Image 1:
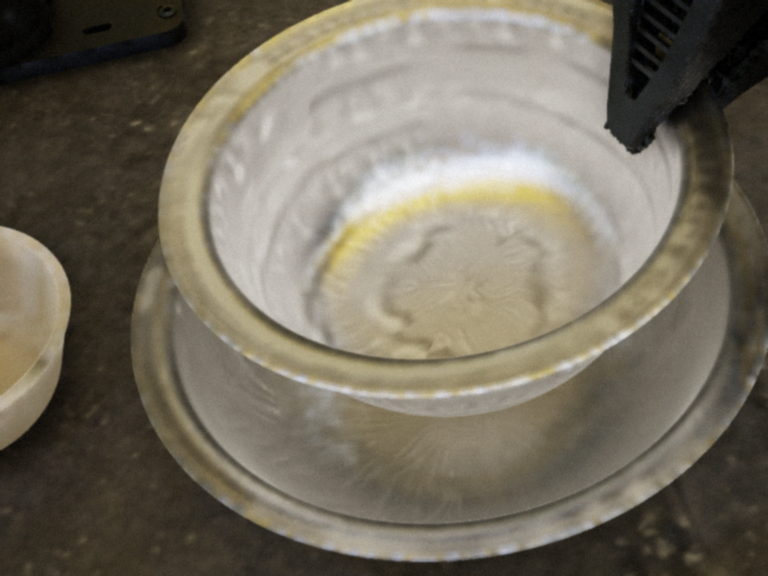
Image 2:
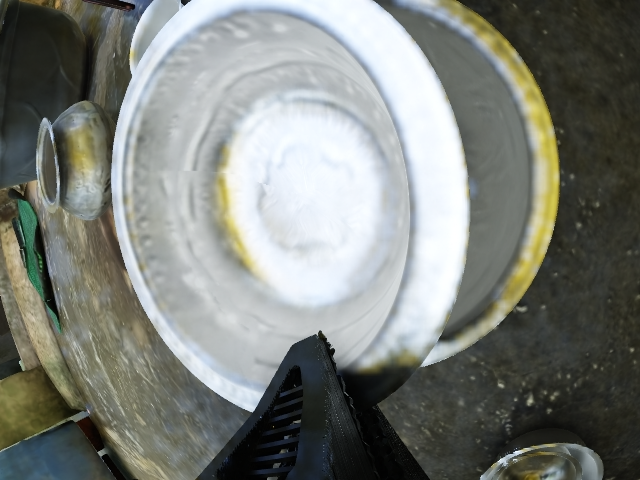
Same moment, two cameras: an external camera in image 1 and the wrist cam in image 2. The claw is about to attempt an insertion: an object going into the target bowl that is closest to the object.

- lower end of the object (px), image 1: (461, 291)
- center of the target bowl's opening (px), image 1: (442, 280)
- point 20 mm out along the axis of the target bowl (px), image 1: (435, 241)
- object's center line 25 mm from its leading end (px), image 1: (453, 242)
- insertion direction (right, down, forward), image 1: [0.14, 0.66, 0.74]
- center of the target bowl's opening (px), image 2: (331, 176)
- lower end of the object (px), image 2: (304, 195)
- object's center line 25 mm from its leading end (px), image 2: (273, 199)
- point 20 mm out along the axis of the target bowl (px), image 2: (311, 177)
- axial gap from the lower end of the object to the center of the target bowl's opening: 8.2 mm
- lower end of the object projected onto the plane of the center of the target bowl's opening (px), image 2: (312, 194)
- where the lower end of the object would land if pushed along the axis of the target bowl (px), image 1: (463, 307)

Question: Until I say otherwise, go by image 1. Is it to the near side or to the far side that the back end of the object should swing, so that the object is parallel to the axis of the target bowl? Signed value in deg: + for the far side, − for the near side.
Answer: 1

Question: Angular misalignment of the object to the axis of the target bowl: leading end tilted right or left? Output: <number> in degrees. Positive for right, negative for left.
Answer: 0

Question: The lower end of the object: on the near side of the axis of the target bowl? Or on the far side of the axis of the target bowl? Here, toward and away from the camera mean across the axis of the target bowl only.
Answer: near side

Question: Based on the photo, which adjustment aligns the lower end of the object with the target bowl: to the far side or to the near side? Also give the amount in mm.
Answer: 13.8 mm to the far side

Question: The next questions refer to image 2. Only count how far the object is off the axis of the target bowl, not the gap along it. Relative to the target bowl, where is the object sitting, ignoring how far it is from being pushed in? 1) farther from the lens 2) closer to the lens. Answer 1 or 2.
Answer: 1

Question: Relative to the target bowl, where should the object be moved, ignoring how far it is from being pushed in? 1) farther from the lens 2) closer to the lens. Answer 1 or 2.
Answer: 2
